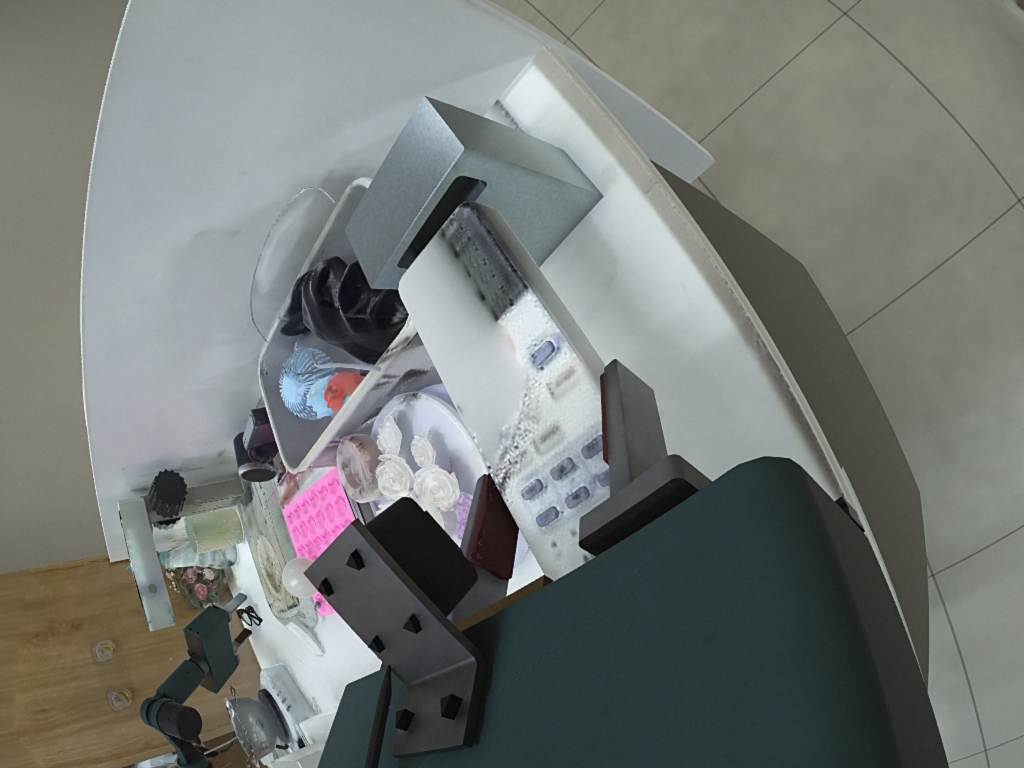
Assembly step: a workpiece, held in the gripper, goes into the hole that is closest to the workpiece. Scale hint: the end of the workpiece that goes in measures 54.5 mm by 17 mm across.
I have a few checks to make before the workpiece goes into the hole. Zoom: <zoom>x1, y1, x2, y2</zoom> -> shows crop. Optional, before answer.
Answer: <zoom>170, 100, 700, 630</zoom>
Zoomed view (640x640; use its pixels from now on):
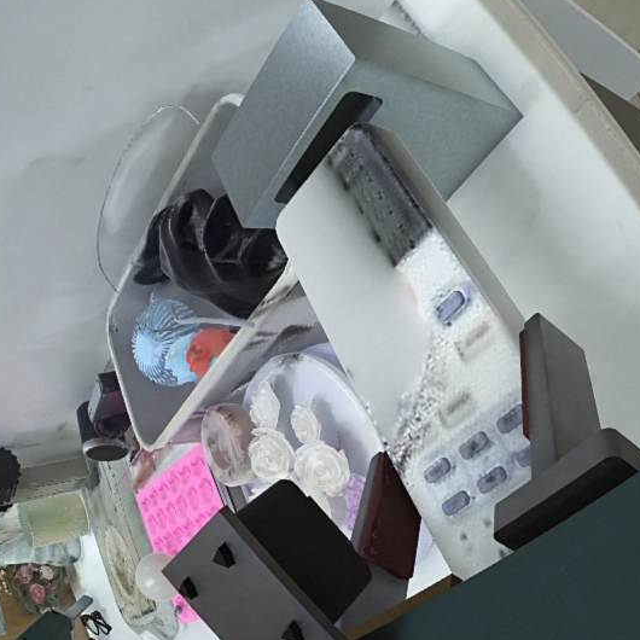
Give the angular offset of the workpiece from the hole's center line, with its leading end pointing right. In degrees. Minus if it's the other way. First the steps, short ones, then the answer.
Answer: Leading end at [327, 173]
50 mm back along its center line: [394, 286]
If it were straight, that would be at [393, 287]
The difference has a component of 0.9 px right
At about 3.26 px/mm, that's 0.9 / 3.26 = 0.3 mm
Its tail end leans asin(0.3 / 50) = 0° that way
So: 0
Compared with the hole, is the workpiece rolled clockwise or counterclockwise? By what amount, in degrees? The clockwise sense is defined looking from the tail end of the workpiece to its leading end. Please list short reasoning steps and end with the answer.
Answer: Across its leading end, its midline runs from [289, 220] to [369, 123]
Matched to the hole, that would run from [294, 221] to [364, 121]
So it's rolled about 5° clockwise
So: clockwise, 5°
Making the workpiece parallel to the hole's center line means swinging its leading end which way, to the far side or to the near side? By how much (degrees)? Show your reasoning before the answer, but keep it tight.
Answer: If it were straight, the workpiece would be seen about 53° from end-on
It's seen about 53° from end-on
Its tail end leans 53 - 53 = 0°
So: 0°
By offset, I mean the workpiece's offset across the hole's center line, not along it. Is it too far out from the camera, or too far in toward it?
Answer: Too far in toward the camera, 8.9 mm.
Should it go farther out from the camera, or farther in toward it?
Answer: Farther out from the camera, 8.9 mm.
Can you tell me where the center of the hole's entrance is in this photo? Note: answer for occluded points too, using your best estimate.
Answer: [326, 151]
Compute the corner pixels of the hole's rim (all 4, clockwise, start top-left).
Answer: [347, 89], [386, 99], [308, 205], [271, 202]
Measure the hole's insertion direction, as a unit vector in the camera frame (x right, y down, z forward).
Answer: [-0.47, -0.82, 0.33]
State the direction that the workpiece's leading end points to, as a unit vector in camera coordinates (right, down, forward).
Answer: [-0.47, -0.81, 0.33]
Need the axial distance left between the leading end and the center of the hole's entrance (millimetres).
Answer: 15.7 mm
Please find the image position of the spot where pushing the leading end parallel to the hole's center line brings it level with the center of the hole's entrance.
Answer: [309, 144]
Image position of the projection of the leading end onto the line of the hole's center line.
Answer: [343, 181]
